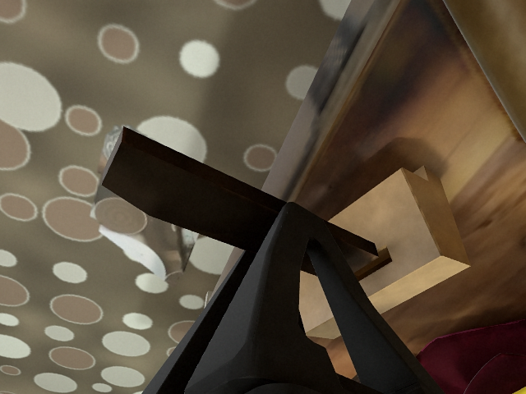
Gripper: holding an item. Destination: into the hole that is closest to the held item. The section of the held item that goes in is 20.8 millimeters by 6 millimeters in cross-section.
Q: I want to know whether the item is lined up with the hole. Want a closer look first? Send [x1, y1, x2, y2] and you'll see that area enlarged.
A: [210, 100, 480, 370]
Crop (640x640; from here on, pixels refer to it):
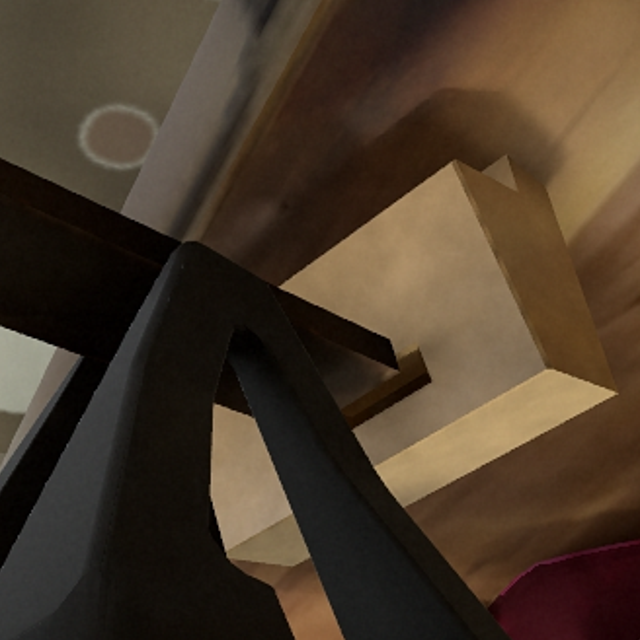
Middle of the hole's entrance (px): (369, 394)
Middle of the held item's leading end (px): (346, 388)
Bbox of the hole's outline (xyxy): [312, 341, 432, 446]
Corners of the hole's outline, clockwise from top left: (312, 406), (416, 341), (432, 381), (324, 446)
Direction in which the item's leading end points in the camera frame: [0.78, 0.35, 0.52]
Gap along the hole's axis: 3.3 mm
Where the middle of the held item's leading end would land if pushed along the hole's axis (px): (359, 392)
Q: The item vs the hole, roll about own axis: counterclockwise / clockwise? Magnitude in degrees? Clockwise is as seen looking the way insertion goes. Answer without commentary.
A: Counterclockwise, 0.9°
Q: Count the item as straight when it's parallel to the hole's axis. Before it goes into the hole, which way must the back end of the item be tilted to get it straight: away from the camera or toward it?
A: The back end must be tilted 5.8° toward the camera.
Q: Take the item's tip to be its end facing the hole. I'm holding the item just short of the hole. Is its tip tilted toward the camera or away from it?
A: Toward the camera.
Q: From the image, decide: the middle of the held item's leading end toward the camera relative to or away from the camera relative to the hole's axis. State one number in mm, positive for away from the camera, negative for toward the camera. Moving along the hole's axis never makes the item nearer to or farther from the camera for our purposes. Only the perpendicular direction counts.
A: +2.1
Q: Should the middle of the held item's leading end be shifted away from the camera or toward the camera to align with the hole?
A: Toward
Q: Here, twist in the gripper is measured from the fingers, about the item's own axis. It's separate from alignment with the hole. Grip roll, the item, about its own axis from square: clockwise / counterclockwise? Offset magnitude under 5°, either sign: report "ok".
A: ok
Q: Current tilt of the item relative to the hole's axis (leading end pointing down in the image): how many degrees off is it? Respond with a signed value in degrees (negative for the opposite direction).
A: +4.9
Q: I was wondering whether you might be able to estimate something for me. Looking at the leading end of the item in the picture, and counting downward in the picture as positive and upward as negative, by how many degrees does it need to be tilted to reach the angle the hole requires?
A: -4.9°
